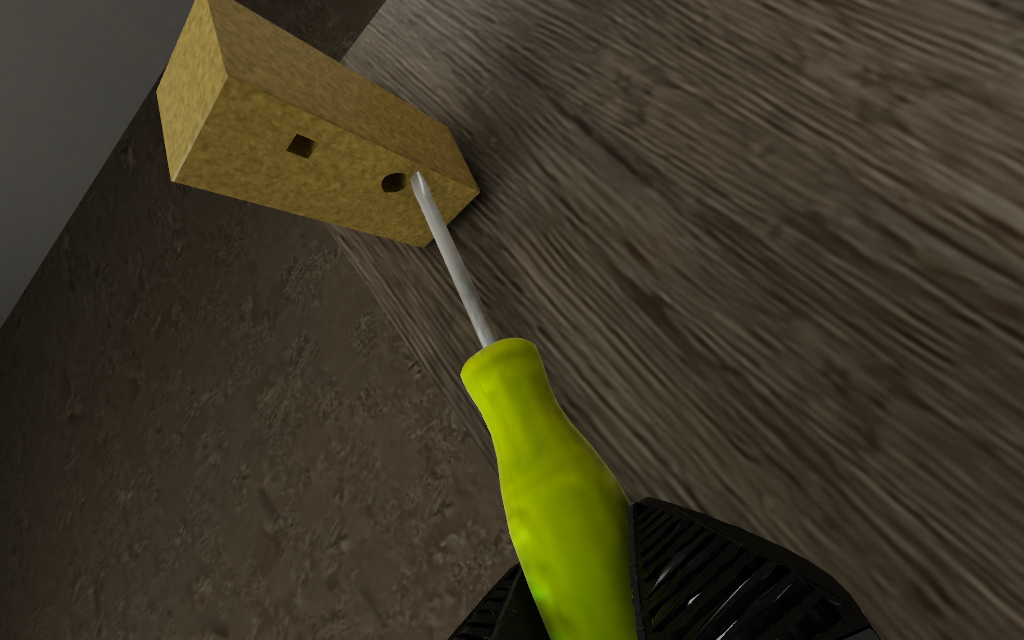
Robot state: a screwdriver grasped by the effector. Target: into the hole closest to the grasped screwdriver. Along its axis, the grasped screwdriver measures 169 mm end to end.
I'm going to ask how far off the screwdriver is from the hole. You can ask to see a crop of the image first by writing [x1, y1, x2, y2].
[350, 100, 500, 250]
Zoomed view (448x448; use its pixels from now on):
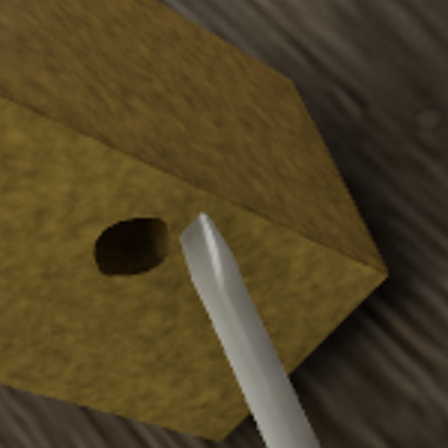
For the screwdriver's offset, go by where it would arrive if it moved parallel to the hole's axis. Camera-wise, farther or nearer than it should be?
Nearer
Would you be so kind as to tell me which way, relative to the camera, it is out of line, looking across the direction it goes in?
Toward the camera
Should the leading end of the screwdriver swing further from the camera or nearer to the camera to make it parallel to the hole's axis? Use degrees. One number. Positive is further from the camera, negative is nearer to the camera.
-5.6
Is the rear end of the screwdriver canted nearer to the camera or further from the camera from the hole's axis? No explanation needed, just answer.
Nearer
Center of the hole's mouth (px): (133, 247)
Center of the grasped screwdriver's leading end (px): (193, 225)
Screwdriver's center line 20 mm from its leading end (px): (247, 345)
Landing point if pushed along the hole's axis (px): (182, 201)
